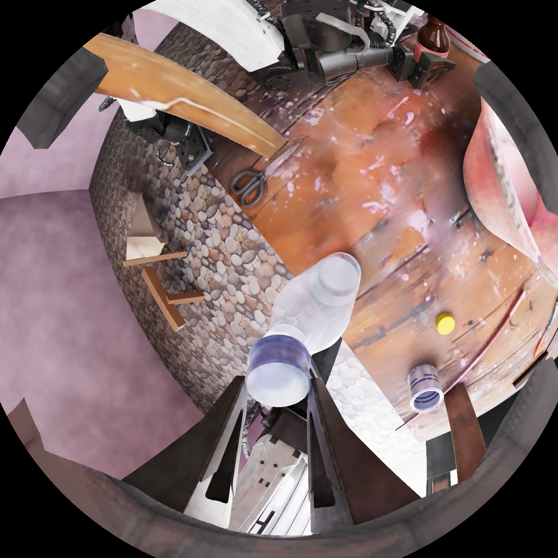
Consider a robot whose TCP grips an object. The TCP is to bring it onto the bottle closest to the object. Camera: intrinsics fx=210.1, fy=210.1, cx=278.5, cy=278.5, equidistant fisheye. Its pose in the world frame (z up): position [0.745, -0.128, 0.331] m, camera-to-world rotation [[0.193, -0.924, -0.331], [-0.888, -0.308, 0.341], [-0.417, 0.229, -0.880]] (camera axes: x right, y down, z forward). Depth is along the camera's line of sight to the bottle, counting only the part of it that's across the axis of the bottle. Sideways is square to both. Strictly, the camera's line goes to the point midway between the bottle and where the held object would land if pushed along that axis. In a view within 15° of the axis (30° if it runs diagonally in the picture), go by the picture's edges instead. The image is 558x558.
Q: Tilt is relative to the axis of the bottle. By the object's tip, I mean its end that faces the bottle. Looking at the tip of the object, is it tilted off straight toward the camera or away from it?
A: Away

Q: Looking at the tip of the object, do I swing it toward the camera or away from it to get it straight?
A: Toward

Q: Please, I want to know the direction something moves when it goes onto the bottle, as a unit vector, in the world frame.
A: [0.00, 0.00, -1.00]

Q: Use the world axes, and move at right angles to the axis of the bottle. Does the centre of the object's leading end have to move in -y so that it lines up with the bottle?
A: no

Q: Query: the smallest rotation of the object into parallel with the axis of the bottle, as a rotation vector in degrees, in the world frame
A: [-22, -6, 0]

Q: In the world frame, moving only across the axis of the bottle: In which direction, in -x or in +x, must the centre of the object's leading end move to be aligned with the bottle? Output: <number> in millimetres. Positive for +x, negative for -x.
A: 0.3

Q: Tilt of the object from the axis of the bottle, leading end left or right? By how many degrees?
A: left, 19.0°

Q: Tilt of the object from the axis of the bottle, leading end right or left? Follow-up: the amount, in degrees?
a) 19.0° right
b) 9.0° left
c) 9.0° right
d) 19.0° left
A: d

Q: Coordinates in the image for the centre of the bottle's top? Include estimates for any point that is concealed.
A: (280,352)

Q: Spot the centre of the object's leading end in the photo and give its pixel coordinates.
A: (279,361)

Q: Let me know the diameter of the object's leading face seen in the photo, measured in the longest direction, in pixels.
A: 63 px

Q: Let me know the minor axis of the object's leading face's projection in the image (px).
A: 49 px

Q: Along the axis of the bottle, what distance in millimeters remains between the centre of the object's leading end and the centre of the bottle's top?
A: 7.3 mm

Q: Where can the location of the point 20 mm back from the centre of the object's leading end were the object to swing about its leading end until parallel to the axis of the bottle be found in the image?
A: (260,384)

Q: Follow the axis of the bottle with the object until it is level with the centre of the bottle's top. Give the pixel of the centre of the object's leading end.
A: (284,354)
